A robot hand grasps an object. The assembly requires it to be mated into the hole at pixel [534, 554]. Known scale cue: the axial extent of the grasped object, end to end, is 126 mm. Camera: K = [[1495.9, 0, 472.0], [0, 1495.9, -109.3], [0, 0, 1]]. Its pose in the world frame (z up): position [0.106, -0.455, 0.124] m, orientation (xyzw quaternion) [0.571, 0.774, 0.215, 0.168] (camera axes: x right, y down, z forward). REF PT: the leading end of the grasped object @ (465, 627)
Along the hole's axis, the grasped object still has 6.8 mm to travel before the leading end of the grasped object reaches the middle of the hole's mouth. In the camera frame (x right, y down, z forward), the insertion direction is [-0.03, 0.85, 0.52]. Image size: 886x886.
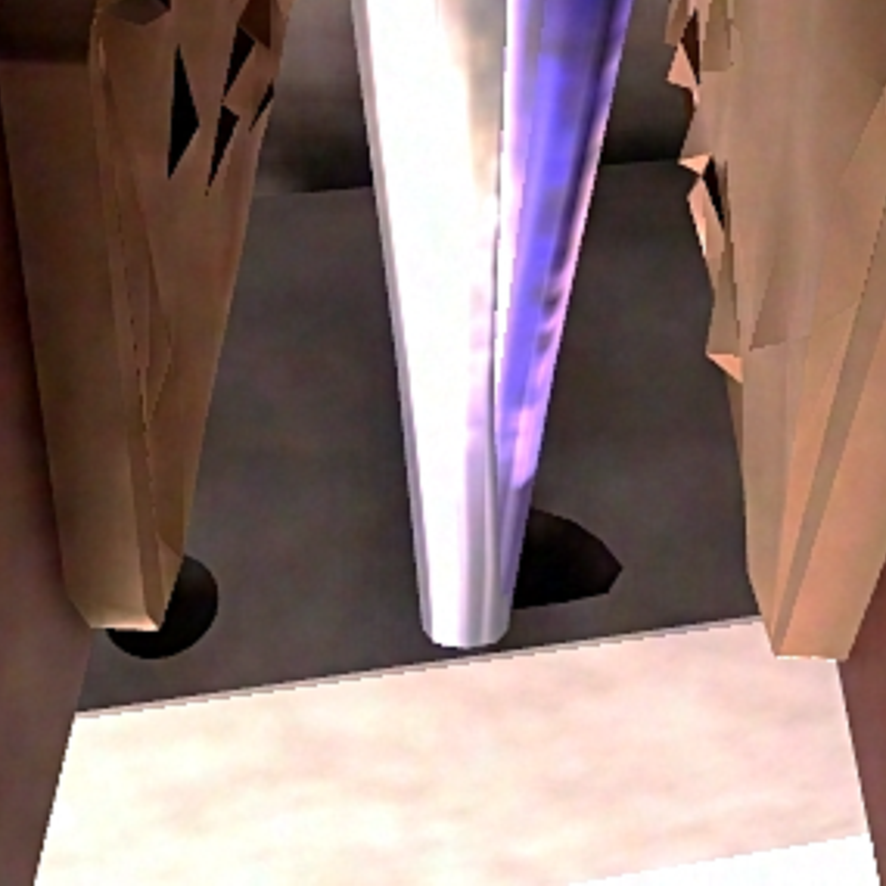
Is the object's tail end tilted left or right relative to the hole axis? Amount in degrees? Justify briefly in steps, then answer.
Leading end at (465, 627)
50 mm back along its center line: (483, 77)
If it were straight, that would be at (493, 65)
The difference has a component of 8.6 px left
At about 19.05 px/mm, that's 8.6 / 19.05 = 0.5 mm
Its tail end leans asin(0.5 / 50) = 1° that way, so its leading end points right
Answer: Left, 1 degree

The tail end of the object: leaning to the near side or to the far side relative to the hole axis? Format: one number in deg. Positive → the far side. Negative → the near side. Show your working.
If it were straight, the object would be seen about 32° from end-on
It's seen about 31° from end-on
Its tail end leans 32 - 31 = 1° to the near side, so its leading end points to the far side
Answer: -1

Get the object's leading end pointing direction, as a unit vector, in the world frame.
[0.96, 0.27, -0.02]

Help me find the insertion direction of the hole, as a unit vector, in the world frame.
[0.97, 0.26, 0.00]

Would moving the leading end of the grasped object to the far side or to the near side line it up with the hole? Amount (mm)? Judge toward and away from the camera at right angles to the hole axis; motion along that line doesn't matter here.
Far side, 10.9 mm

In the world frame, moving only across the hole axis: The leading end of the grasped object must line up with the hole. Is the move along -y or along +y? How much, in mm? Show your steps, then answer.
Move right ≈ 4.7 mm, along [-0.26, 0.96, 0.07]
Move to the far side ≈ 10.9 mm, along [-0.02, 0.06, -1.00]
y: 4.7 × 0.96 + 10.9 × 0.06 = 5.2 mm
Answer: +y, 5.2 mm

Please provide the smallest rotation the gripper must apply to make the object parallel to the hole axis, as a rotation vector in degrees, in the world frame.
[0, -1, -1]

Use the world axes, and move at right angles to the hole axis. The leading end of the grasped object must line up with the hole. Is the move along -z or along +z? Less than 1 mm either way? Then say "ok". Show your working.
Move right ≈ 4.7 mm, along [-0.26, 0.96, 0.07]
Move to the far side ≈ 10.9 mm, along [-0.02, 0.06, -1.00]
z: 4.7 × 0.07 + 10.9 × -1.0 = -10.6 mm
Answer: -z

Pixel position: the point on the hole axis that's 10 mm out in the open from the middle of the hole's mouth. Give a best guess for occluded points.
(541, 472)

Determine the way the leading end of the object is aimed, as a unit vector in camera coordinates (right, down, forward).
[-0.02, 0.84, 0.54]

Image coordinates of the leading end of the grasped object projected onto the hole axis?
(538, 499)

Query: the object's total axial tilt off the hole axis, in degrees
1 degree
